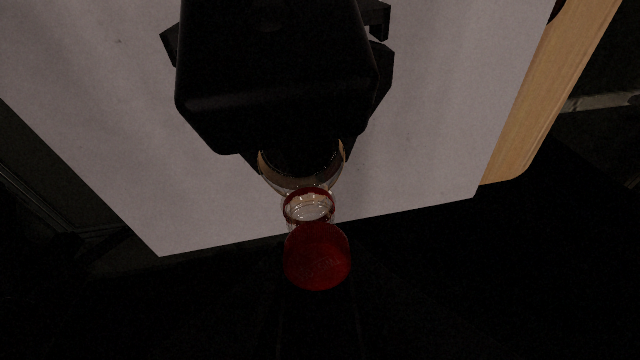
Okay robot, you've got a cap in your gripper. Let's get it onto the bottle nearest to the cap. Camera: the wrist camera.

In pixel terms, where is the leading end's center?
[316, 247]

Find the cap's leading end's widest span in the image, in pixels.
65

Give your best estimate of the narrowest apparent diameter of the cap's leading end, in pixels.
51

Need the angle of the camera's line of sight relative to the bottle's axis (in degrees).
51

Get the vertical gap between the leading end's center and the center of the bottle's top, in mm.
19

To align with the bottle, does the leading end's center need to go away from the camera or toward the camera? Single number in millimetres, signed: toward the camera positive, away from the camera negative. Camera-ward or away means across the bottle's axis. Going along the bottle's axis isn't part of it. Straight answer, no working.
-9

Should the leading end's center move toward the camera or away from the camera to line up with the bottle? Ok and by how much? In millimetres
9 mm away

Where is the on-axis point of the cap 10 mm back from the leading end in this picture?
[317, 263]

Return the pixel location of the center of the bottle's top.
[311, 226]

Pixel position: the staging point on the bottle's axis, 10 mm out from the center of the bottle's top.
[313, 242]

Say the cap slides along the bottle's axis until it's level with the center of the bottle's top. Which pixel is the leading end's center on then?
[311, 216]

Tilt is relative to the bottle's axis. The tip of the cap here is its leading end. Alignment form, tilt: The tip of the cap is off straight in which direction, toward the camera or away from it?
The tip is off straight by 17° away from the camera.

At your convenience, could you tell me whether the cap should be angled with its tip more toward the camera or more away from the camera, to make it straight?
Toward

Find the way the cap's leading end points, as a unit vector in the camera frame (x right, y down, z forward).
[-0.04, -0.41, 0.91]

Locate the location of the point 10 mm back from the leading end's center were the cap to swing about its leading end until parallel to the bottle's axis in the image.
[319, 267]
